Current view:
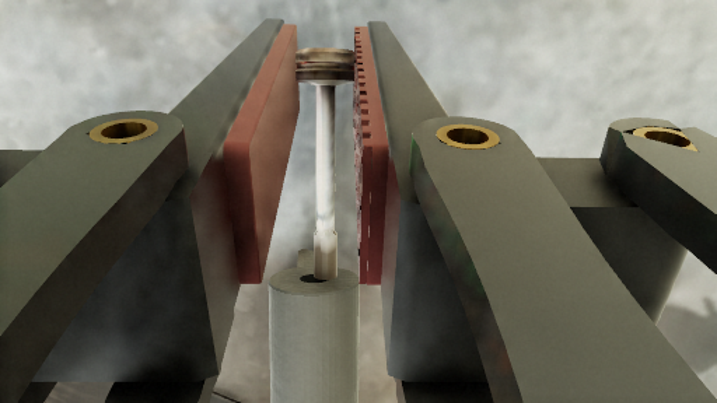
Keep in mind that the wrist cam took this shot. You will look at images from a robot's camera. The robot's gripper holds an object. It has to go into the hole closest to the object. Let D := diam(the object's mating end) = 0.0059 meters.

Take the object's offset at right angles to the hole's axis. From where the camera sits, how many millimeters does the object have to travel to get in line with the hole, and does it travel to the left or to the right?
2.8 mm, to the left
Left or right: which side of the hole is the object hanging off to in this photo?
right
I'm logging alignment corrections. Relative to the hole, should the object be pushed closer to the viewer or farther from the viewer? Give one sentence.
It should be pushed farther from the viewer.
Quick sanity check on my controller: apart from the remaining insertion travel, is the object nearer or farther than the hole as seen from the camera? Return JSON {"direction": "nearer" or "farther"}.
{"direction": "nearer"}
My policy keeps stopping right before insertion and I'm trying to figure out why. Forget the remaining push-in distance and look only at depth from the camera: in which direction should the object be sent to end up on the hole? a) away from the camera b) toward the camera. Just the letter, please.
a
